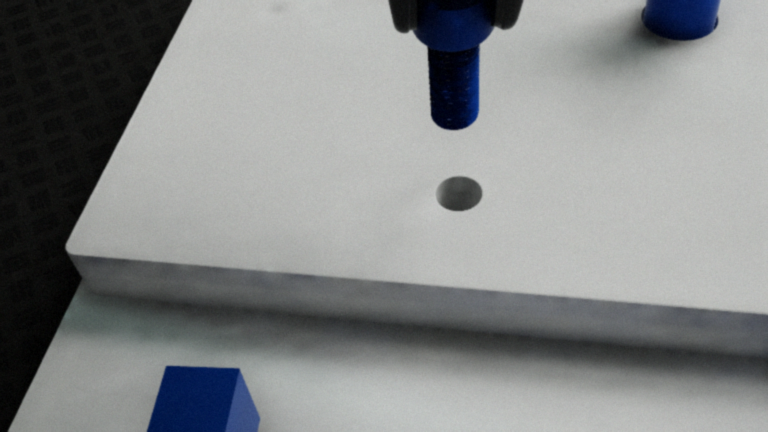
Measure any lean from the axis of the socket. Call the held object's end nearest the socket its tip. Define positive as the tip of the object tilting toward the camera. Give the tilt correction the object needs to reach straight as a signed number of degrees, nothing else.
5

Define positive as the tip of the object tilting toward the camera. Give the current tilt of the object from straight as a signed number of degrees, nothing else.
-5

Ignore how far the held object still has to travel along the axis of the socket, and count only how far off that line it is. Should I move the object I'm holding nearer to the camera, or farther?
I should move it farther.

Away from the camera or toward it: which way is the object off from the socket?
toward

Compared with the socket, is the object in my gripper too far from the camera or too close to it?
It's too close to the camera.
